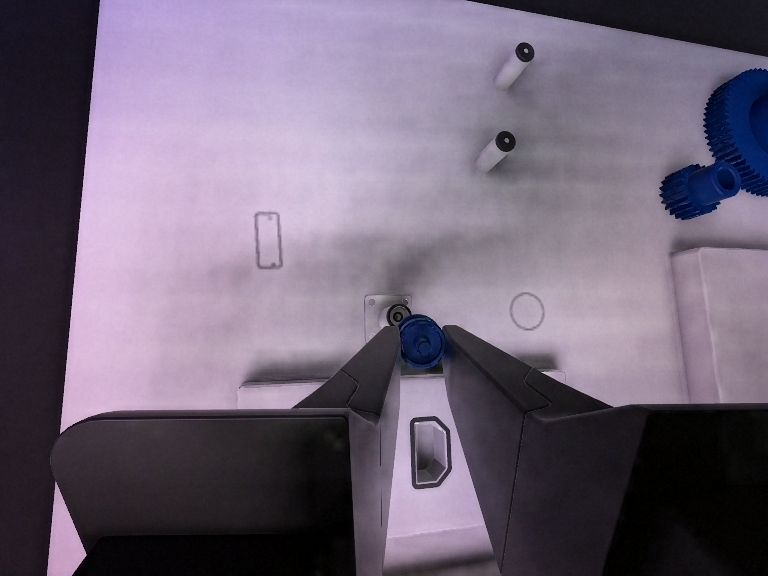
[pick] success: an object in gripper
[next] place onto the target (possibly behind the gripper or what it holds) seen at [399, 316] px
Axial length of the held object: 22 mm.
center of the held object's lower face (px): [417, 337]
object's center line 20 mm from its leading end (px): [424, 347]
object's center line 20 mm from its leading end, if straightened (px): [440, 336]
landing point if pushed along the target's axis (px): [413, 337]
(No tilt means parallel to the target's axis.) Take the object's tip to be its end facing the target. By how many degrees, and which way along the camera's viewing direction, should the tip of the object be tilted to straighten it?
13.5° toward the camera
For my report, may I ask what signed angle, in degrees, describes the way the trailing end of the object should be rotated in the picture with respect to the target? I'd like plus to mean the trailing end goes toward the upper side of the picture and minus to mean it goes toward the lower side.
+6.2°
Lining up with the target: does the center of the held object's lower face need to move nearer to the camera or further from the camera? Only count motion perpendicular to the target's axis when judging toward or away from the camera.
nearer
